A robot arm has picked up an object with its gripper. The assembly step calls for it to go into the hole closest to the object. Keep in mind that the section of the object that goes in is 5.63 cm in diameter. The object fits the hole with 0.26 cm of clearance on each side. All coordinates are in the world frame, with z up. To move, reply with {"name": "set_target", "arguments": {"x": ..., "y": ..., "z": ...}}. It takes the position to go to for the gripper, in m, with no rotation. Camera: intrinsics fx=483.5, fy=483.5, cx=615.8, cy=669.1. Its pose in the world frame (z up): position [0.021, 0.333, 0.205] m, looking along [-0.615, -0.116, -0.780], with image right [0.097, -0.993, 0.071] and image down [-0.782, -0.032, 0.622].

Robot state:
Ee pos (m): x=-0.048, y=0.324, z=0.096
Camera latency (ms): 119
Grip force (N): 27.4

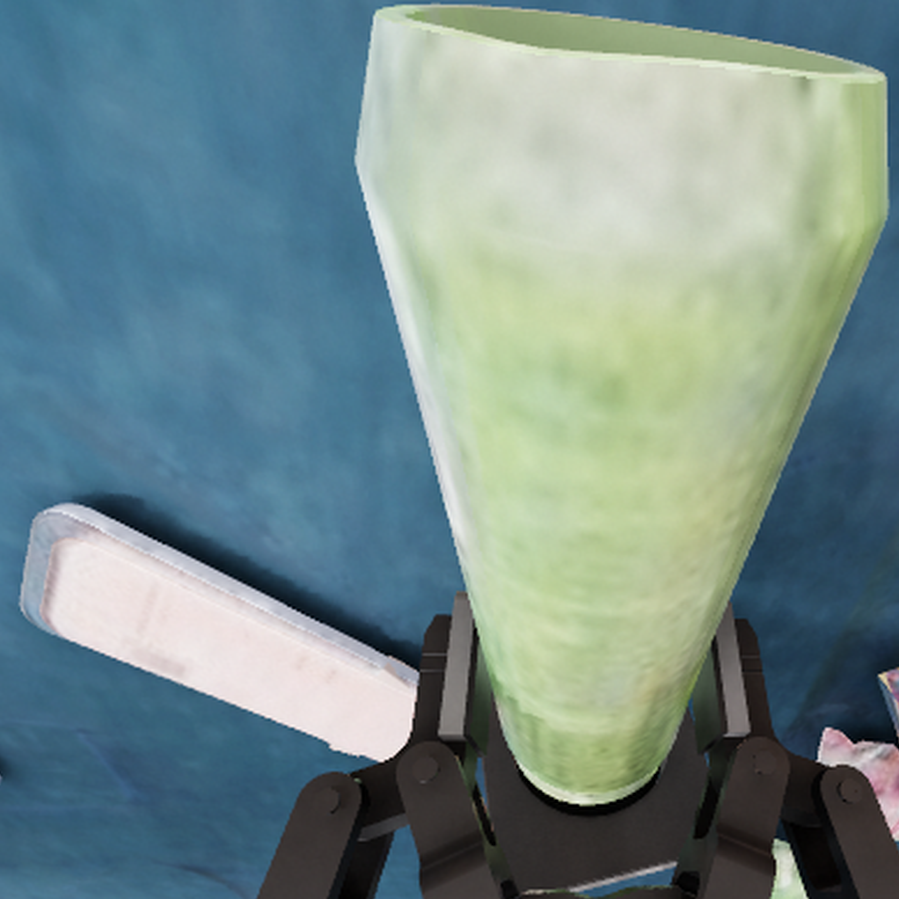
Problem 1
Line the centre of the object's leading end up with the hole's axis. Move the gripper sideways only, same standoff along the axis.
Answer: {"name": "set_target", "arguments": {"x": -0.046, "y": 0.323, "z": 0.090}}
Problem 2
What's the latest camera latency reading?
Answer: 119 ms
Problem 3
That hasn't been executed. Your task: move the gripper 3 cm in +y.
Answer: {"name": "set_target", "arguments": {"x": -0.048, "y": 0.354, "z": 0.096}}
